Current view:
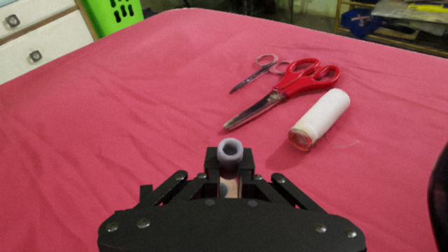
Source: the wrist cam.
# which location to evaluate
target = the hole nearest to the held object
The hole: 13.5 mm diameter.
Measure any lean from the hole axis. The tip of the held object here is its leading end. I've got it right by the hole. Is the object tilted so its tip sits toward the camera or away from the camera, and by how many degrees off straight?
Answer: Tip away from the camera, 20°
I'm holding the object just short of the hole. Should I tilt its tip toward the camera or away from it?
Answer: Toward the camera.
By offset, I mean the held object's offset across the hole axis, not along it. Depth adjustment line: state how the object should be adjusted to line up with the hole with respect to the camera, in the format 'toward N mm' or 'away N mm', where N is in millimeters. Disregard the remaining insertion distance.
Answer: away 2.1 mm
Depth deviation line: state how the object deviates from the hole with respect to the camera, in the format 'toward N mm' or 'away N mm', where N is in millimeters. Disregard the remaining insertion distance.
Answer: toward 2.1 mm
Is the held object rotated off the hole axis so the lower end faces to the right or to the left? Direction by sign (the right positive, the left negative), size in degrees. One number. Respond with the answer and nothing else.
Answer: -5
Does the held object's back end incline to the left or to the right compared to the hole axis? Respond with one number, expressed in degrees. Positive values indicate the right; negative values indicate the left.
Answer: 5
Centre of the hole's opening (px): (216, 191)
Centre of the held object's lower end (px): (228, 169)
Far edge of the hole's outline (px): (214, 182)
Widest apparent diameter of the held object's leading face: 23 px
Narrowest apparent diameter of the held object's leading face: 21 px
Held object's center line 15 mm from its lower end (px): (229, 157)
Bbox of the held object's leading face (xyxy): [217, 159, 239, 180]
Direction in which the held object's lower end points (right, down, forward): [-0.02, 0.53, 0.85]
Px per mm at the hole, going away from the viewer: 1.4
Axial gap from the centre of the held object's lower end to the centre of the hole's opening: 18.0 mm
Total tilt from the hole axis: 21 degrees
